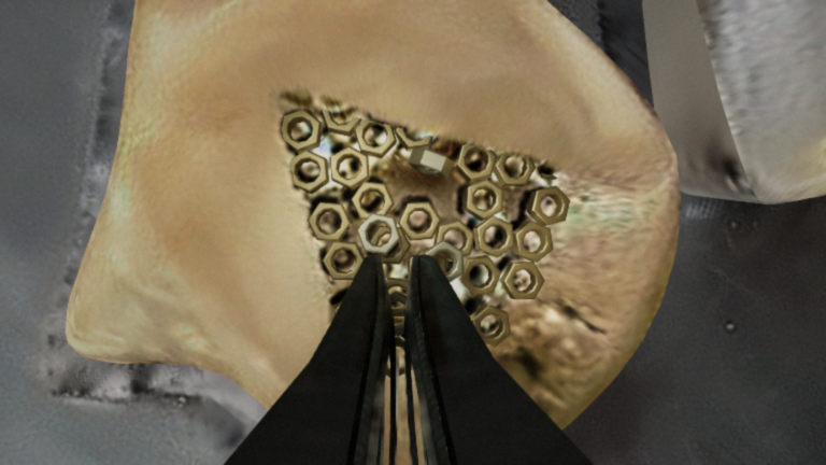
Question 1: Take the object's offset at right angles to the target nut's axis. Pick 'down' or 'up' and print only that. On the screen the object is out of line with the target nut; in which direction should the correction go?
up

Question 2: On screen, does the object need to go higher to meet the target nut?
Yes
